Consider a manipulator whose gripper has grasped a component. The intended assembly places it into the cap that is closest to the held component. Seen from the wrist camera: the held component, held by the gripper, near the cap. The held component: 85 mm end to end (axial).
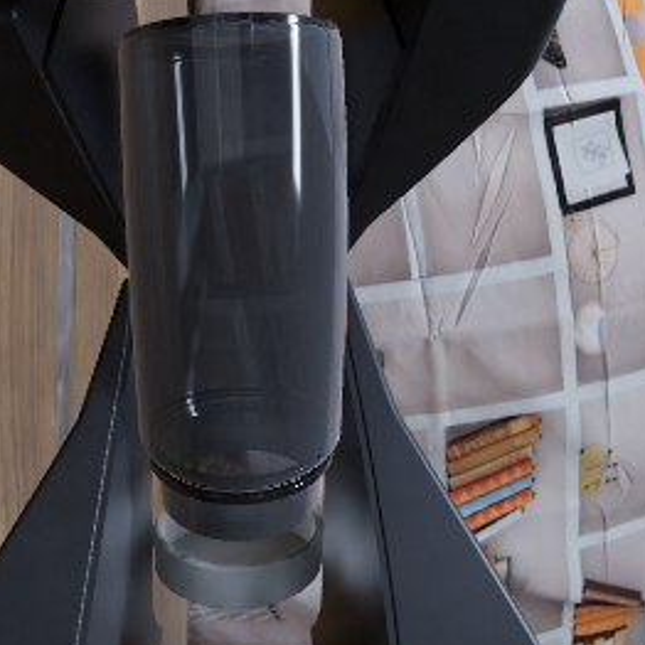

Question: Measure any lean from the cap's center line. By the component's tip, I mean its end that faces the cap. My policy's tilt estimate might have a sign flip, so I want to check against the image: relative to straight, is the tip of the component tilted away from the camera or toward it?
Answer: The tip is tilted away from the camera.
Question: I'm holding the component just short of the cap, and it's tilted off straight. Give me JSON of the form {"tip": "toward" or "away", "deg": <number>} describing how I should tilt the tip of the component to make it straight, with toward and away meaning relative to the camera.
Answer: {"tip": "toward", "deg": 11}
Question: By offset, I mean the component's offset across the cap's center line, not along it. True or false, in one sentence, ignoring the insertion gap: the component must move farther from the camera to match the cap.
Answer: True, it must move farther from the camera.
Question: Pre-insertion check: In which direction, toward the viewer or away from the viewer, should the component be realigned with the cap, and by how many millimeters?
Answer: Away from the viewer, 6.6 mm
